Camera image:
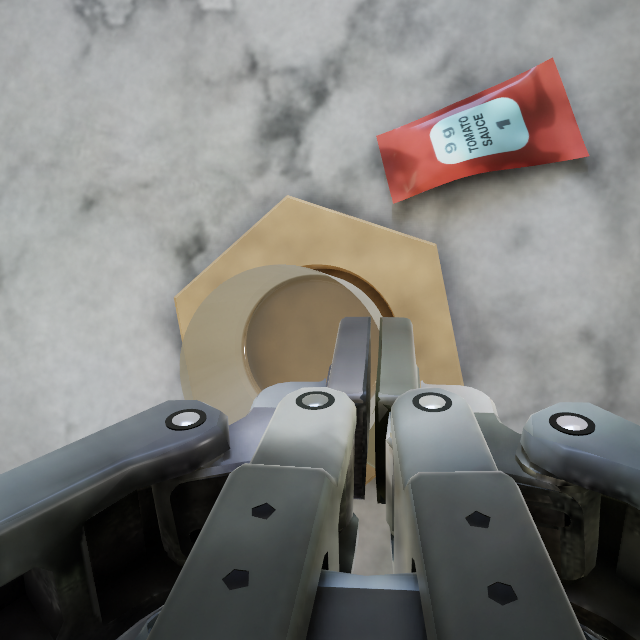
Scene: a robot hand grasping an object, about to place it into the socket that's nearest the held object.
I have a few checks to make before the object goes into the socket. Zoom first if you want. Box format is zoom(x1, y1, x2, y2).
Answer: zoom(130, 140, 460, 470)
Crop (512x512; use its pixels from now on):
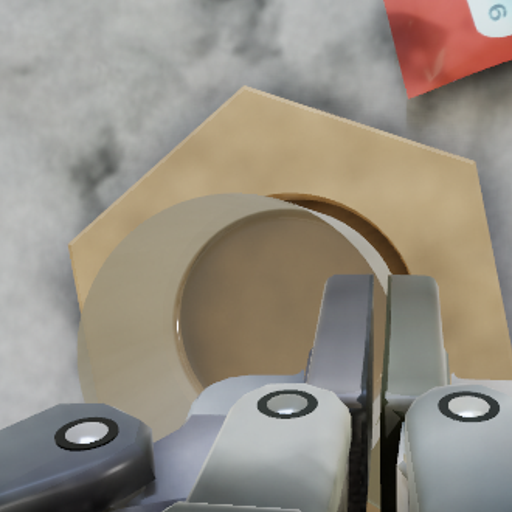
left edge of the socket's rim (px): (162, 321)
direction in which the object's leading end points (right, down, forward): [0.15, -0.05, 0.99]
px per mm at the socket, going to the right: 5.2

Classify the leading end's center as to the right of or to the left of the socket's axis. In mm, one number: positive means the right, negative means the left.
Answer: 0.0

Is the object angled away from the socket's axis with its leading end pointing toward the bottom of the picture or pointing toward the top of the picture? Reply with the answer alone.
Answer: up
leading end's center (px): (287, 323)

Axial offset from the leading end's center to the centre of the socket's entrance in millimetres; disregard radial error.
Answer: Hard to tell when looking along the axis: roughly 0 to 17 mm. A look from the side would help.
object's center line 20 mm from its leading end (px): (268, 335)

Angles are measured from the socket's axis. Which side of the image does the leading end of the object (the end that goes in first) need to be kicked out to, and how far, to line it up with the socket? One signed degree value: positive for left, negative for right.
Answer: 3°

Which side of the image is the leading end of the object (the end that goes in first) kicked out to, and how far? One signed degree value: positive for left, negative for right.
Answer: -3°
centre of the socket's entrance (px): (289, 322)
